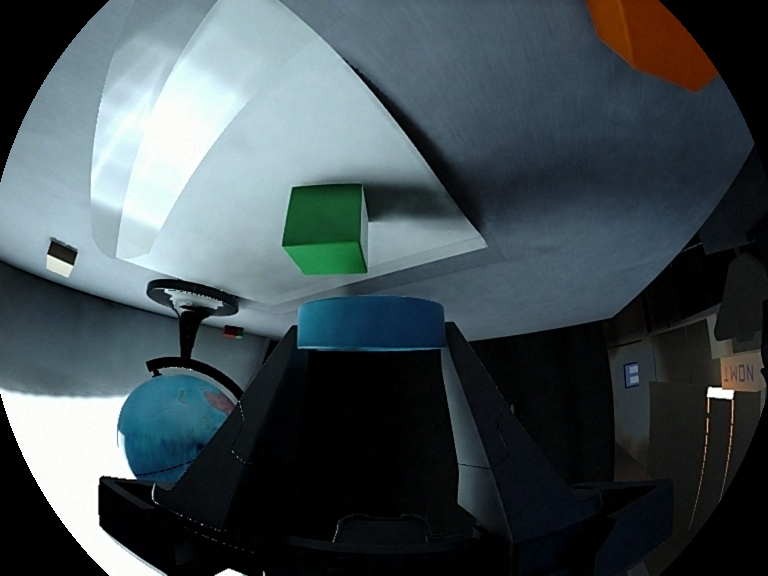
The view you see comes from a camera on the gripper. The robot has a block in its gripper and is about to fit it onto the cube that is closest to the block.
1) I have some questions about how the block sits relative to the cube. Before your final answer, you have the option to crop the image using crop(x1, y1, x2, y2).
crop(220, 100, 540, 420)
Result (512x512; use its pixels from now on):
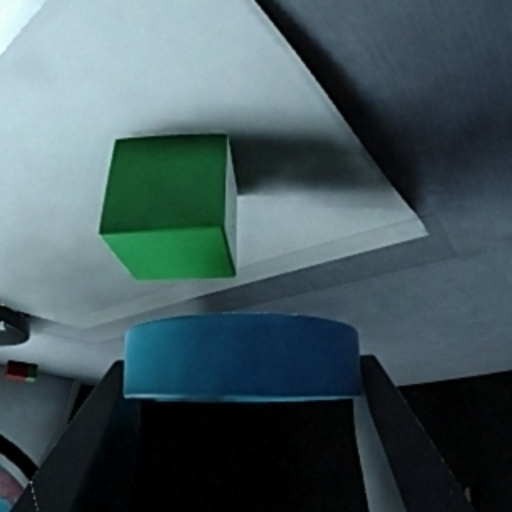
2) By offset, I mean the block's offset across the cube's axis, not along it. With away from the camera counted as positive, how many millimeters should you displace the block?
-3.8 mm
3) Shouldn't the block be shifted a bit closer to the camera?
Yes
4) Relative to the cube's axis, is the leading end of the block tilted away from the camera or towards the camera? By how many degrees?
Towards, 5°
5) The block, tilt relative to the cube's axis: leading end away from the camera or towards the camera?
Towards
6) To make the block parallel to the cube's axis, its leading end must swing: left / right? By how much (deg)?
Right, 1°
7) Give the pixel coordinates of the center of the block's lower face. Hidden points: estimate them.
(242, 336)
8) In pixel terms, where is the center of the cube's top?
(172, 258)
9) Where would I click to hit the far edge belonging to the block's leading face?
(234, 351)
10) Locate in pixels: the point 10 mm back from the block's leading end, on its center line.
(242, 380)
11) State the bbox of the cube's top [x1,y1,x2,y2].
[94, 227, 237, 282]
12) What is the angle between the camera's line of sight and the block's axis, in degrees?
81°
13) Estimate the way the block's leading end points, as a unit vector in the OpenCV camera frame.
[-0.01, -0.97, 0.24]
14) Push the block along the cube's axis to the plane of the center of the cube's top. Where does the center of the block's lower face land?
(242, 267)
